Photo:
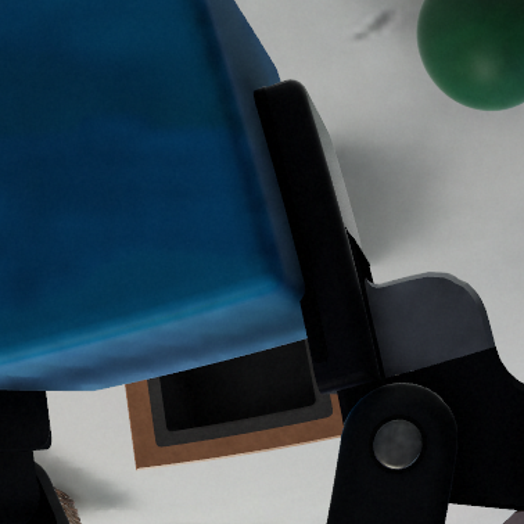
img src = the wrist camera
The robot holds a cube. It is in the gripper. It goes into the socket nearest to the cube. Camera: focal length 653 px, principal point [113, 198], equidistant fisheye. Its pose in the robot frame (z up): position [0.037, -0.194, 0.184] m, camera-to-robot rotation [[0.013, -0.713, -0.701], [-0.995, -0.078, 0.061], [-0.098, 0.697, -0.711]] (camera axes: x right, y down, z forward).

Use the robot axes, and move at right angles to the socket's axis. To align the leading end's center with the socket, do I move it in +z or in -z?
+z
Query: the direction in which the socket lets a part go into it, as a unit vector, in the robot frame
[-0.78, -0.45, -0.44]
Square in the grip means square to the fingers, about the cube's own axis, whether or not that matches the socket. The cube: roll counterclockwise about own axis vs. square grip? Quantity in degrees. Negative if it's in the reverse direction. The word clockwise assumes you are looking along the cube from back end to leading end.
+1.2
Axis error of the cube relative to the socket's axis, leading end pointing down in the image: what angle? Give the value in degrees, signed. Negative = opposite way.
-1.5
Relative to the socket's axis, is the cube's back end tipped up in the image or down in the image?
down
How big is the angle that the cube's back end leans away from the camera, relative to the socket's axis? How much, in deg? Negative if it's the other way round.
-1.3
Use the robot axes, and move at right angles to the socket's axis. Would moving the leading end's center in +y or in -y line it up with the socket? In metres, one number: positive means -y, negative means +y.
-0.0247
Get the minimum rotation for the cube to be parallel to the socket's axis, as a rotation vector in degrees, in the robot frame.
[-1, 2, 0]
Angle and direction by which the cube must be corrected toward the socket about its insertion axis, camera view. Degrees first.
1.9° clockwise
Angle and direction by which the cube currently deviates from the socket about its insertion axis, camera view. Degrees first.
1.9° counterclockwise
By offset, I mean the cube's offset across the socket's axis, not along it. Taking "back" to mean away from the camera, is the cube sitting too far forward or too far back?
too far forward
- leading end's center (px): [185, 229]
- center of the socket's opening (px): [226, 343]
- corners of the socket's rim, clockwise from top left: [146, 287], [285, 249], [316, 404], [167, 432]
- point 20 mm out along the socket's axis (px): [205, 337]
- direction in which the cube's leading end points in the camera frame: [0.47, 0.25, 0.84]
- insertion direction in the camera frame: [0.48, 0.29, 0.83]
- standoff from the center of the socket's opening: 0.1054 m
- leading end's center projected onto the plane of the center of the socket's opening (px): [307, 307]
